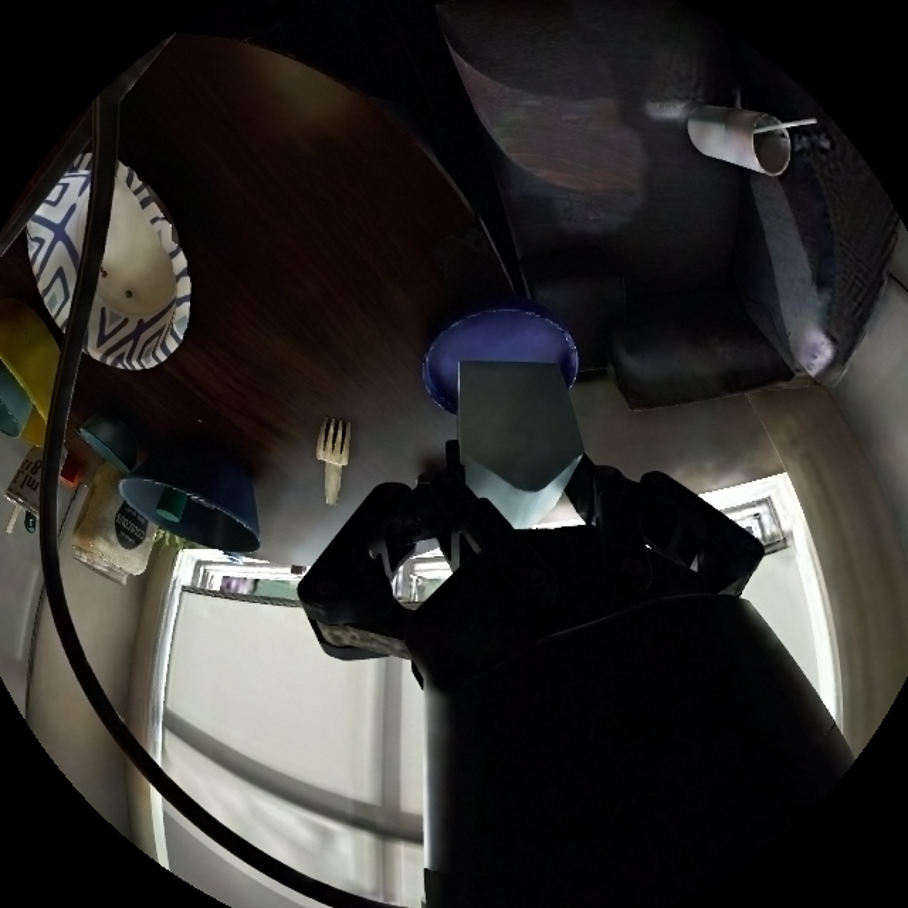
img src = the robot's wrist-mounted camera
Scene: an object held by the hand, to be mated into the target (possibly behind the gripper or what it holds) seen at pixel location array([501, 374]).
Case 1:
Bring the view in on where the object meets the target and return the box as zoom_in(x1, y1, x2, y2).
zoom_in(310, 270, 660, 620)
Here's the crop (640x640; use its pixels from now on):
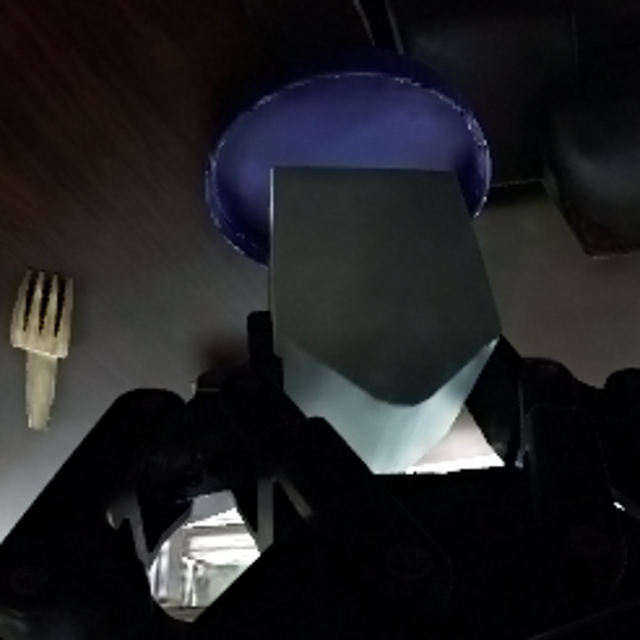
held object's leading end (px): (354, 231)
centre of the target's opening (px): (349, 191)
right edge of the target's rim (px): (486, 177)
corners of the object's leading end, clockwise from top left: (270, 164), (455, 169), (420, 285), (267, 285)
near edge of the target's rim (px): (332, 73)
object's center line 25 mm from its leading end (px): (364, 296)
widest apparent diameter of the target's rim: 275 px
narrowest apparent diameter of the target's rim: 206 px
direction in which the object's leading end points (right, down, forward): [-0.02, -0.82, 0.57]
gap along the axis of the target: 21.7 mm
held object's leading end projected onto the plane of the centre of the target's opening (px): (348, 183)
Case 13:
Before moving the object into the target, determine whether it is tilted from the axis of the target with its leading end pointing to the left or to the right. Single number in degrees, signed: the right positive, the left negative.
-1
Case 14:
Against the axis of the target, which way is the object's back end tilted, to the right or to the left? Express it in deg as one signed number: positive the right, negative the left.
+1
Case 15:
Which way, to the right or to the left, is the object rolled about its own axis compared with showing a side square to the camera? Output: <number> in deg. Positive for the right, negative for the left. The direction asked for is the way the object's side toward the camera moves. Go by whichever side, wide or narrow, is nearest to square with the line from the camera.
+13
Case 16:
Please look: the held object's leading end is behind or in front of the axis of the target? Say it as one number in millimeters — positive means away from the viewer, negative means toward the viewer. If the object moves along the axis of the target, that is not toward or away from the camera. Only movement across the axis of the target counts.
-3.9
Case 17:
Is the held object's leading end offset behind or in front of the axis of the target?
in front
